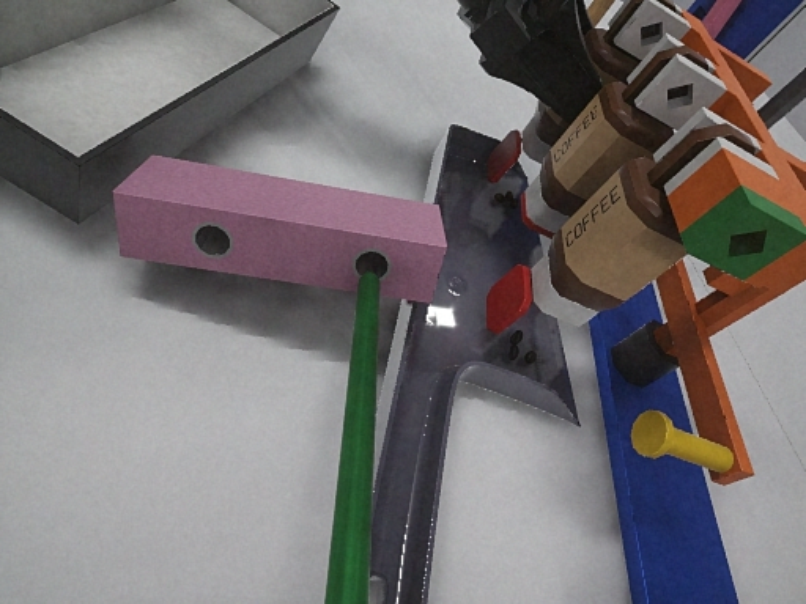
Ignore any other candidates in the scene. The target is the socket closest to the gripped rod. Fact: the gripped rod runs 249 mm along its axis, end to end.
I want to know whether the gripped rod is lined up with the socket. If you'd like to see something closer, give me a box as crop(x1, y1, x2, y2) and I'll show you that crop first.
crop(270, 210, 430, 370)
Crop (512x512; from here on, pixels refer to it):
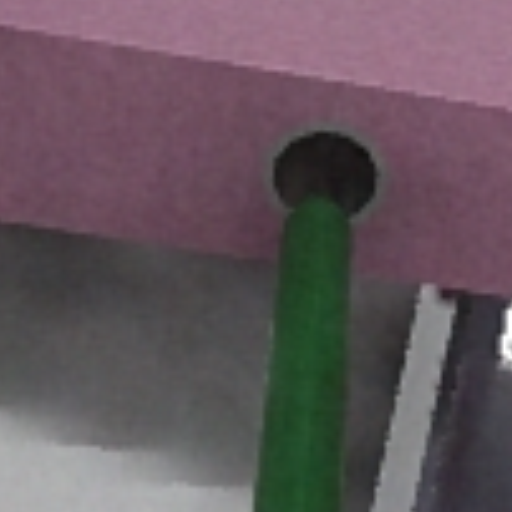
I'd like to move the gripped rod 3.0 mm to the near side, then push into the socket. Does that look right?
Yes. It's already straight, so go ahead.
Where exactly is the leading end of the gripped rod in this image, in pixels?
(319, 203)
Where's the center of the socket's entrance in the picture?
(325, 177)
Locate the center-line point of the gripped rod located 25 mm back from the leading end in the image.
(311, 309)
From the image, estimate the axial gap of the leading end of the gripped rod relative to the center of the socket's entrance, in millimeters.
1.4
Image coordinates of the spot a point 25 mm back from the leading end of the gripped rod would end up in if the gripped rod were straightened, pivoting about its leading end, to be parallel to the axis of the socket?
(314, 312)
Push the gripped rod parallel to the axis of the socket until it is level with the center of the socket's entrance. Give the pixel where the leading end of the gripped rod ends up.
(319, 197)
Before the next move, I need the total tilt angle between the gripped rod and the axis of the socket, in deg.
1.2
